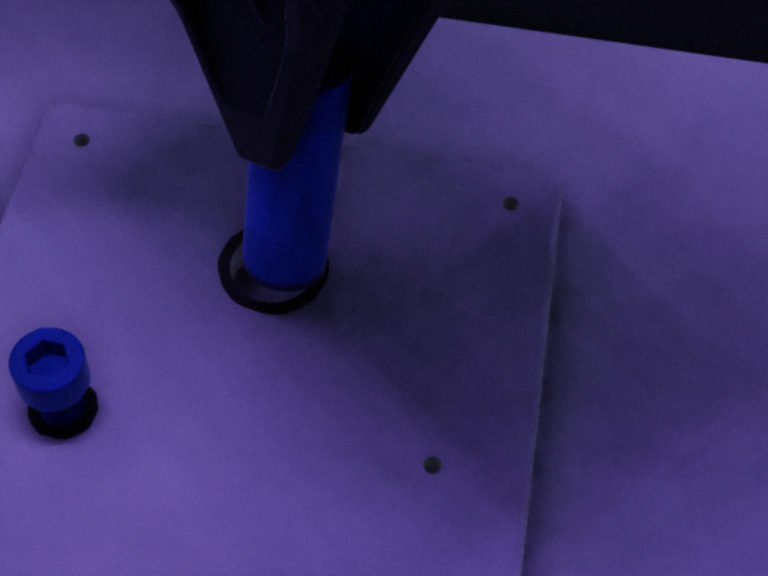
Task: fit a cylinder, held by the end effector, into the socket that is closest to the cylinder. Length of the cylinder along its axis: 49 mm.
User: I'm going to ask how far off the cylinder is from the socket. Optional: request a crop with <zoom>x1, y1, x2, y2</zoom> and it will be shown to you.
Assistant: <zoom>180, 90, 470, 380</zoom>
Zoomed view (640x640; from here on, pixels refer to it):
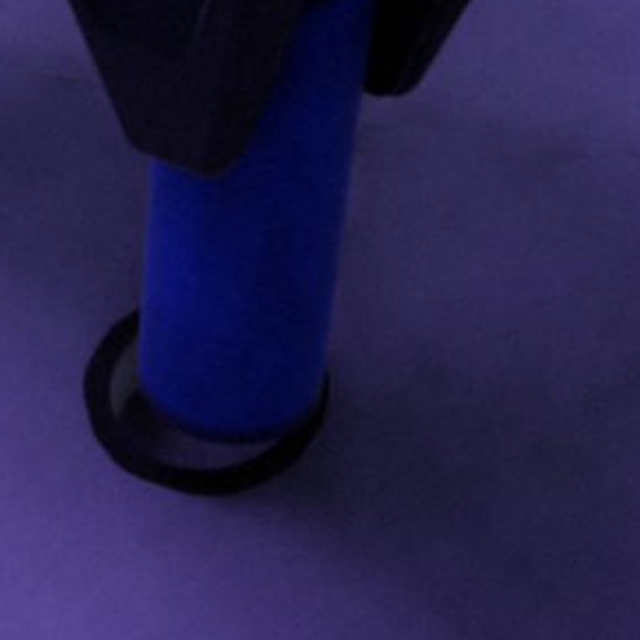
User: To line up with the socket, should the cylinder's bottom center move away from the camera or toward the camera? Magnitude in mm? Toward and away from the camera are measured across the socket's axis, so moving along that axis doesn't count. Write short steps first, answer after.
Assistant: Bottom at (229, 378), socket at (205, 388)
Gap along the axis ≈ 7.9 mm
Pushed straight in, it lands at (232, 428)
Its miss has a component of 41.3 px toward the camera
Scale that way ≈ 9.4 px/mm
Offset = 41.3 / 9.4 = 4.4 mm
Answer: Away, 4.4 mm
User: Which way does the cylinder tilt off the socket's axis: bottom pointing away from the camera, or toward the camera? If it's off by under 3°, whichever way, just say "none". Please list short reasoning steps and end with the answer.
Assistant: If it were straight, the cylinder would be seen about 34° from end-on
It's seen about 43° from end-on
Its upper end leans 43 - 34 = 9° away from the camera, so its bottom points toward the camera
Answer: Toward
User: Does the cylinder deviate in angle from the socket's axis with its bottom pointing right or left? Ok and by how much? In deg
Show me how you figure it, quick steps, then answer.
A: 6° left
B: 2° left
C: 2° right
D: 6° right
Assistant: Bottom at (229, 378)
20 mm back along its center line: (246, 214)
If it were straight, that would be at (223, 242)
The difference has a component of 25.1 px right
At about 12.33 px/mm, that's 25.1 / 12.33 = 2.0 mm
Its upper end leans asin(2.0 / 20) = 6° that way, so its bottom points left
Answer: A
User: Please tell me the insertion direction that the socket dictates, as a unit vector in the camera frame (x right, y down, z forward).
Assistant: [-0.04, 0.54, 0.84]
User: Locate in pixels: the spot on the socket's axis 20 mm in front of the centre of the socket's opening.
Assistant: (198, 257)
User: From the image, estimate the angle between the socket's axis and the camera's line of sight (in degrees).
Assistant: 33°
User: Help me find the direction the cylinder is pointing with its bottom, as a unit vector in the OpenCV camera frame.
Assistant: [-0.12, 0.66, 0.74]
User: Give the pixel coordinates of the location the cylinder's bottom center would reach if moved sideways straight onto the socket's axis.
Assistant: (202, 338)
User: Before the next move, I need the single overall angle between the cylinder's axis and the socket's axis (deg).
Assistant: 10°
